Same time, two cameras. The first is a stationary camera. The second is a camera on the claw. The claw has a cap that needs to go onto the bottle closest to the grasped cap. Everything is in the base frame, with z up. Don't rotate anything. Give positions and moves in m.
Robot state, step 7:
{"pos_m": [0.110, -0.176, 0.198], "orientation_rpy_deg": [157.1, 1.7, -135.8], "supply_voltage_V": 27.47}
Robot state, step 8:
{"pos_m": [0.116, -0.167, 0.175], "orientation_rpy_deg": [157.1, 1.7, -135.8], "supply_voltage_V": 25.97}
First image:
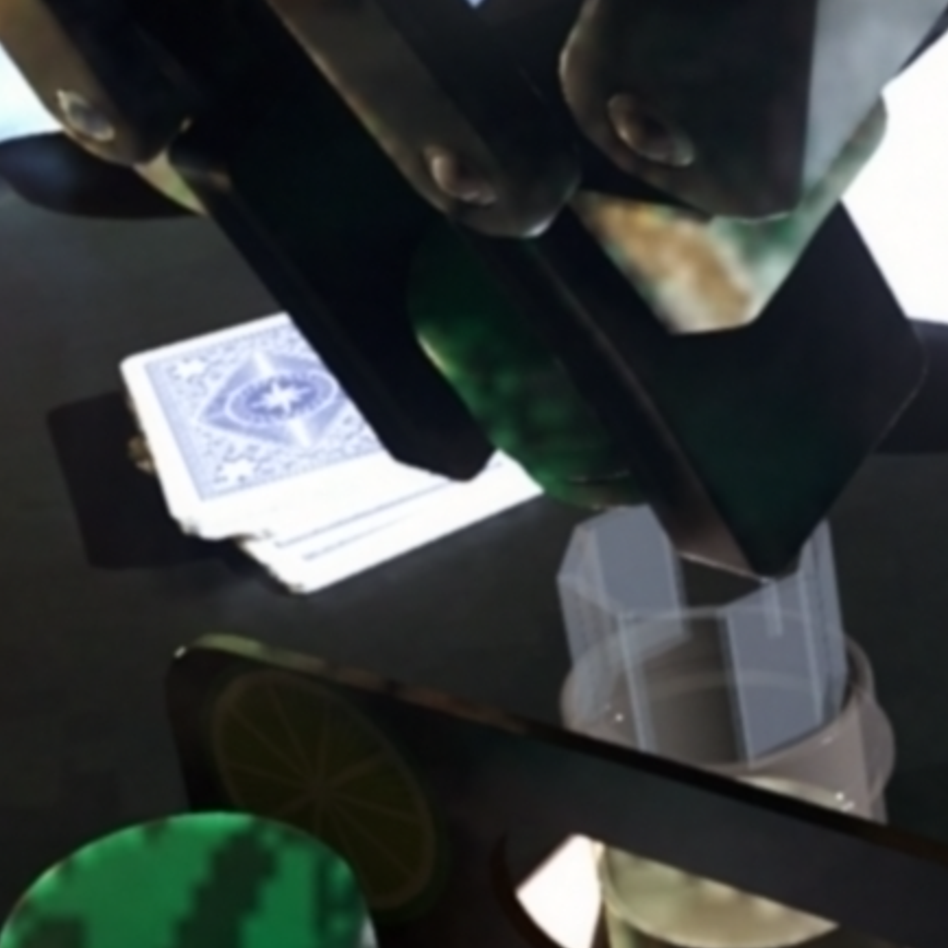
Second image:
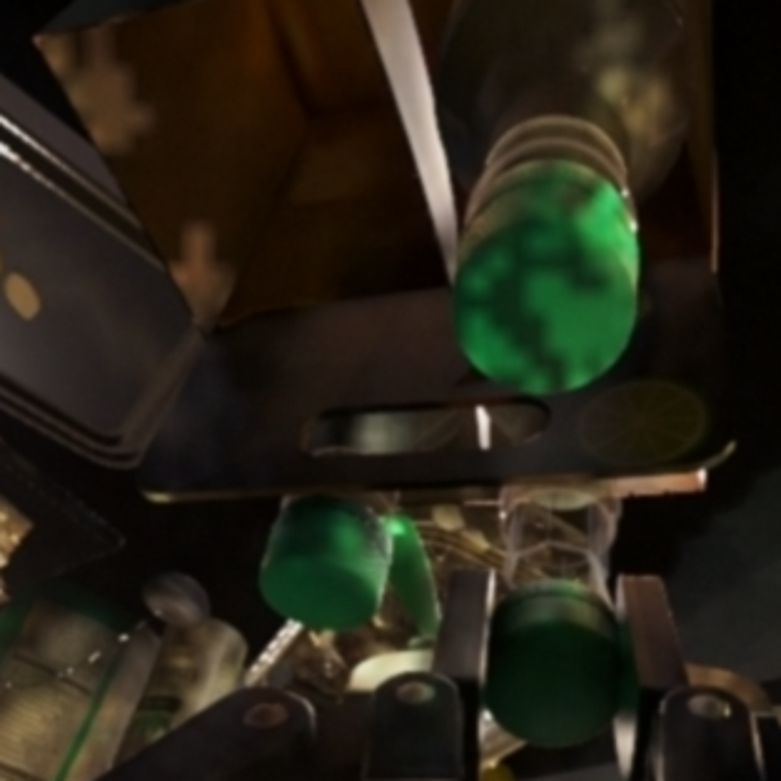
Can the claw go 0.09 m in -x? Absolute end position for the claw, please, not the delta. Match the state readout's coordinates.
[0.026, -0.167, 0.175]
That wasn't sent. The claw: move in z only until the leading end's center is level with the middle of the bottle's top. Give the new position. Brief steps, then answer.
Now at [0.116, -0.167, 0.175]
Move by [0.000, 0.000, -0.015]
x: 0.116 + 0.000 = 0.116
y: -0.167 + 0.000 = -0.167
z: 0.175 - 0.015 = 0.160
Answer: [0.116, -0.167, 0.160]
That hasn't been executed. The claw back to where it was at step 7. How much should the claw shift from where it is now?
[-0.006, -0.009, 0.023]
